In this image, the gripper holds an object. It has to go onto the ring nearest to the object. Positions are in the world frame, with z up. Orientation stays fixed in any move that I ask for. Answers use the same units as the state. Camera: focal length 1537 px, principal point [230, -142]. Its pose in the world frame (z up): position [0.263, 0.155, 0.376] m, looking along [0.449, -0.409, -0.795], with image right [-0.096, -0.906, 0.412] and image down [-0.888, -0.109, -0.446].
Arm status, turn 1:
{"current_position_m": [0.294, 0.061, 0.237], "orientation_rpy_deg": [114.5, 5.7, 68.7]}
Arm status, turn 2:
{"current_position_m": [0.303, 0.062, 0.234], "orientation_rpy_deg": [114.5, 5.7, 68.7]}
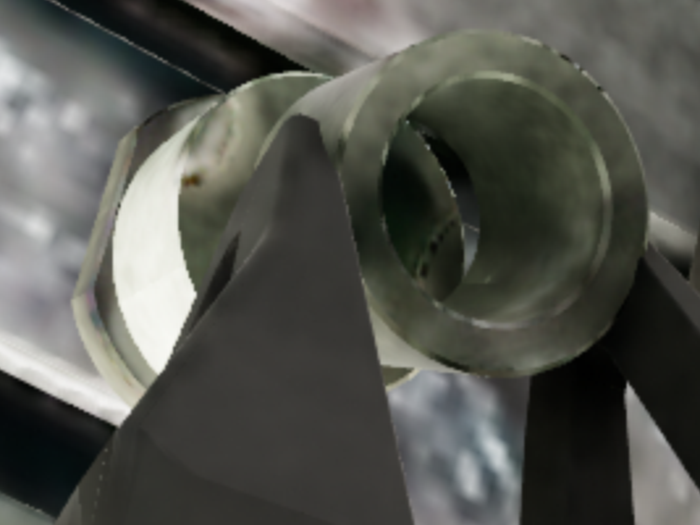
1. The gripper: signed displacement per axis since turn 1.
[0.009, 0.001, -0.003]

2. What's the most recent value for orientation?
[114.5, 5.7, 68.7]

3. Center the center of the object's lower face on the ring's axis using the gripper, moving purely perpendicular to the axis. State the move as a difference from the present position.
[0.000, 0.004, 0.000]

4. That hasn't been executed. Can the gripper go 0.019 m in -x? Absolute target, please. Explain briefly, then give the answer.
Now at [0.303, 0.062, 0.234]
Move by [-0.019, 0.000, 0.000]
x: 0.303 - 0.019 = 0.284
y: 0.062 + 0.000 = 0.062
z: 0.234 + 0.000 = 0.234
Answer: [0.284, 0.062, 0.234]
